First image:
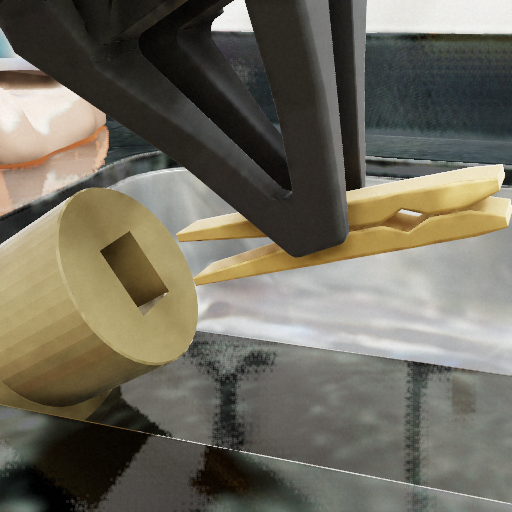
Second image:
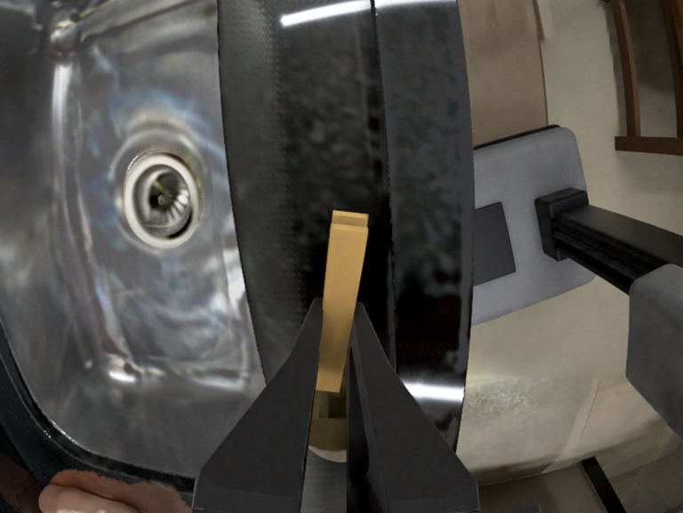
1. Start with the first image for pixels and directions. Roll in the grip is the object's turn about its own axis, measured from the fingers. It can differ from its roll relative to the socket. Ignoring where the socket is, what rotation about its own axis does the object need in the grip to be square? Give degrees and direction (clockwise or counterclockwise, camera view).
3° counterclockwise
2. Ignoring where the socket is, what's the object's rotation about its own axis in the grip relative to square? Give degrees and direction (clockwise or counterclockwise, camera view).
3° clockwise
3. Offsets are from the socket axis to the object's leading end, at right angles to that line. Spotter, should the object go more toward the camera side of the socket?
Yes
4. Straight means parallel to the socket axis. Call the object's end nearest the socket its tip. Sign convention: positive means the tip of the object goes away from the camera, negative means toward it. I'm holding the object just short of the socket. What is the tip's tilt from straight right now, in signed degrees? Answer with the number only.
9
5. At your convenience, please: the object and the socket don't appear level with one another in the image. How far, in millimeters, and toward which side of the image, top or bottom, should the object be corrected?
Toward the top, 3.3 mm
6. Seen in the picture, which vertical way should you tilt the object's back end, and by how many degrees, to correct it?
Up, 14°
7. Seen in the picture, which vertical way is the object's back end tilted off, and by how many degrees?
Down, 14°
